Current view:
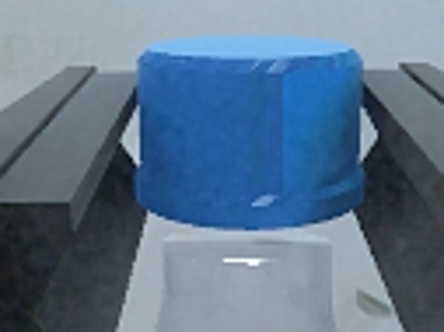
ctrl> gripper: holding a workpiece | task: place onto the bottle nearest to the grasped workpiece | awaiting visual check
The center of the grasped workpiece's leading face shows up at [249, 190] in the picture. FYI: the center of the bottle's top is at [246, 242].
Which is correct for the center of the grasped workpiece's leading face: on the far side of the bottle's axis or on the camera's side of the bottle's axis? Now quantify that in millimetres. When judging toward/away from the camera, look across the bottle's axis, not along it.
Hard to tell from this view: somewhere between 9.0 mm to the camera's side and 2.0 mm to the far side. I'd look again from closer, or from another side.
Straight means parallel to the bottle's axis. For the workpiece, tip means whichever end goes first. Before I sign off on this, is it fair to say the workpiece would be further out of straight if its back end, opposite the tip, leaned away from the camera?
No
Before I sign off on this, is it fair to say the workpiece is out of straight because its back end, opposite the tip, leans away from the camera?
No
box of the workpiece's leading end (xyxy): [135, 160, 364, 230]
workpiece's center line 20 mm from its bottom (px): [249, 51]
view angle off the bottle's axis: 78 deg
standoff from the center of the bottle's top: 8.6 mm
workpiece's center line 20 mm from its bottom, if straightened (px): [250, 50]
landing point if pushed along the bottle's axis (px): [249, 249]
